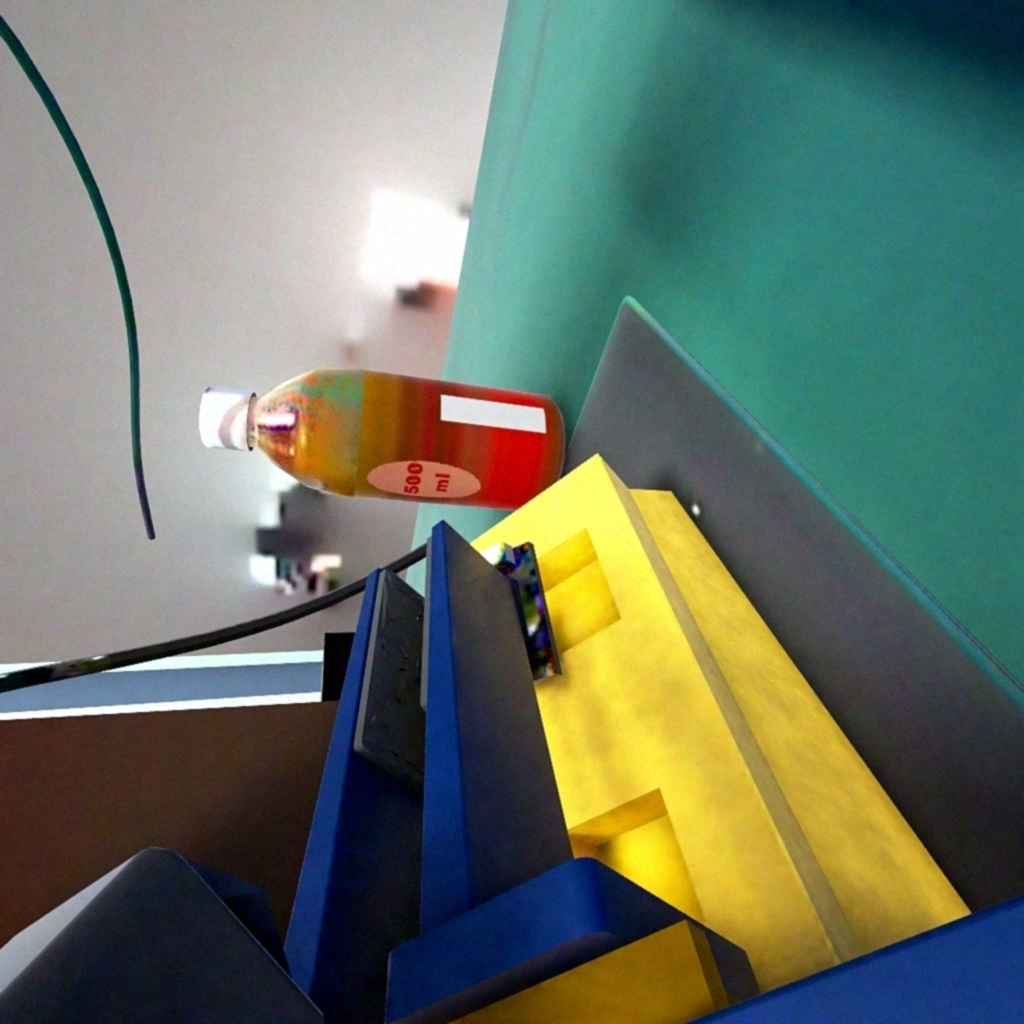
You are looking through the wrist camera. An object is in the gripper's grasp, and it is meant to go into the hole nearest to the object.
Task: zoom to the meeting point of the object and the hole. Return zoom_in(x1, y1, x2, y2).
zoom_in(300, 390, 820, 910)
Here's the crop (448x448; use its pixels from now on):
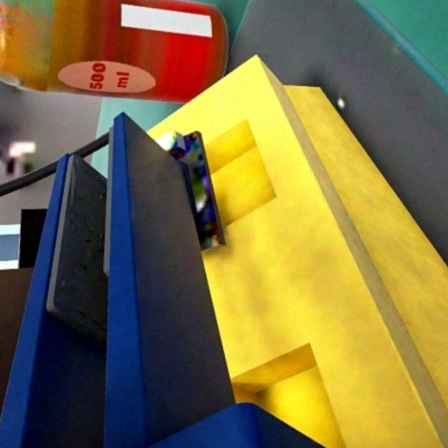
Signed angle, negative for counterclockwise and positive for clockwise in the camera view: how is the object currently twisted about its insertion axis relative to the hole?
10.5°
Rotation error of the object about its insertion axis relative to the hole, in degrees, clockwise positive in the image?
+10.5
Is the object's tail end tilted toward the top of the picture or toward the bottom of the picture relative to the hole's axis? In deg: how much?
Down, 7.8°
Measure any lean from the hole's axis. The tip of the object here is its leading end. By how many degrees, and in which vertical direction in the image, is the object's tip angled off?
7.8° up
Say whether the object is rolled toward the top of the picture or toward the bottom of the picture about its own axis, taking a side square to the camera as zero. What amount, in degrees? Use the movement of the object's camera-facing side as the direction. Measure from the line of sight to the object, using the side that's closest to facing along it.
Up, 31.6°
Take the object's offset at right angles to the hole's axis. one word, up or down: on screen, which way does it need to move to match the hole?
up
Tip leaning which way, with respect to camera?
Away from the camera.
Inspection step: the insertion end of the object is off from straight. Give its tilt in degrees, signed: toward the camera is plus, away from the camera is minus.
-16.6°
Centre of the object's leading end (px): [163, 203]
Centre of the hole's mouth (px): [216, 181]
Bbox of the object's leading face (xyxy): [112, 132, 226, 276]
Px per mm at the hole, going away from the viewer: 1.9
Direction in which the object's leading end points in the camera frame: [0.51, 0.33, 0.79]
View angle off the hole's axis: 45.9°
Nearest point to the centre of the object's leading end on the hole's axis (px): [187, 157]
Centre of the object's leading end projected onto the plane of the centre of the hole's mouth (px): [195, 224]
